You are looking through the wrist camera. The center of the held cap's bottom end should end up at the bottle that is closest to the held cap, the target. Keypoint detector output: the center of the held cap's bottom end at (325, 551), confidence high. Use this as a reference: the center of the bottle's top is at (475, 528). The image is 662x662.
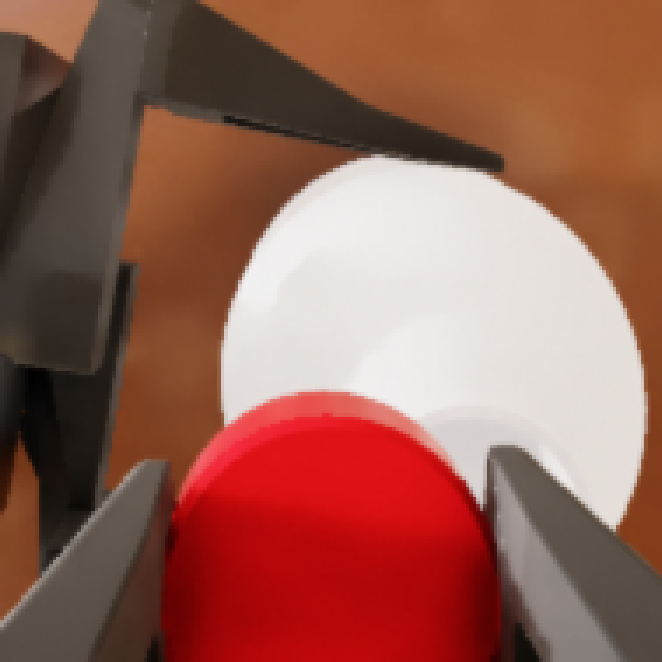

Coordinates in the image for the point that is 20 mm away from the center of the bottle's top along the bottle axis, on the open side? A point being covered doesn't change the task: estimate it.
(498, 595)
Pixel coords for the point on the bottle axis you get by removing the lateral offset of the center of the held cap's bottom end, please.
(481, 545)
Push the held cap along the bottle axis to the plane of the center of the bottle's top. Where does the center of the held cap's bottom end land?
(327, 533)
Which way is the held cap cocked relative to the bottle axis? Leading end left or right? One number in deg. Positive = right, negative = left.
-4
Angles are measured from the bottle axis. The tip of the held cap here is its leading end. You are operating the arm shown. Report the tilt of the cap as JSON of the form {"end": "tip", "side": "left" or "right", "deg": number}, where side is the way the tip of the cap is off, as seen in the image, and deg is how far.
{"end": "tip", "side": "left", "deg": 4}
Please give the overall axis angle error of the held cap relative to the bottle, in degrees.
4°
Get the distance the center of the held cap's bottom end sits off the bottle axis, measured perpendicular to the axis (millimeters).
15.4 mm
